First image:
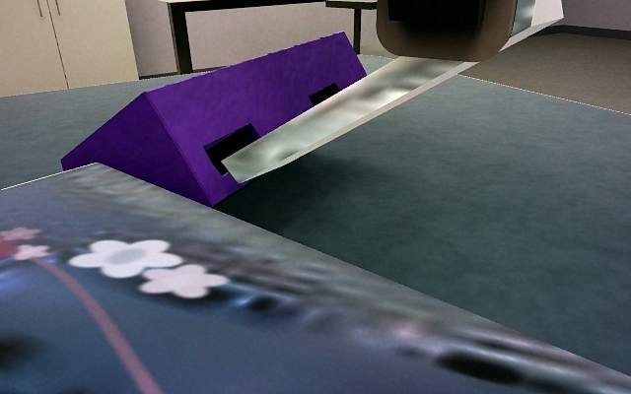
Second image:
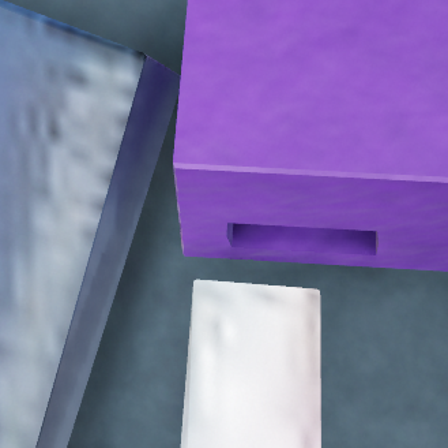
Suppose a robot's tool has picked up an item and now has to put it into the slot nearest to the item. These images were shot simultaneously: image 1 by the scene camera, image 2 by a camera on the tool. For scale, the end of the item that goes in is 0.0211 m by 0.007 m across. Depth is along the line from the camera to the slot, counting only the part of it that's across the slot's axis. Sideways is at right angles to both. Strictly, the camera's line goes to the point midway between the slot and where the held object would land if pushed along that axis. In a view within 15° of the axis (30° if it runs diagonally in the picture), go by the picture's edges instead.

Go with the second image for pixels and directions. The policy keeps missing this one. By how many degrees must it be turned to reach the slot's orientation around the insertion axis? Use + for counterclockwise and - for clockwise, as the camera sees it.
7.1°
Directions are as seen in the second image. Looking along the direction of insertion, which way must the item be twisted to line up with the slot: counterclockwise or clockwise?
counterclockwise
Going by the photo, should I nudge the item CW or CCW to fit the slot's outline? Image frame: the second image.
Nudge it 7.1° CCW.
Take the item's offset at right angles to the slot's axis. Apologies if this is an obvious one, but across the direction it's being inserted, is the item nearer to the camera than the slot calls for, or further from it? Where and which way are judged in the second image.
further
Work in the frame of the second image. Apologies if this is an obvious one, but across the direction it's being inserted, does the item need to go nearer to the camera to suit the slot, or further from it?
nearer
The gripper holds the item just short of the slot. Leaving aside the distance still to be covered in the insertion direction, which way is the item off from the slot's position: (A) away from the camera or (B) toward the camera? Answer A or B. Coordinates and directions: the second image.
A
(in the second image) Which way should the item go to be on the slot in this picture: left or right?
right
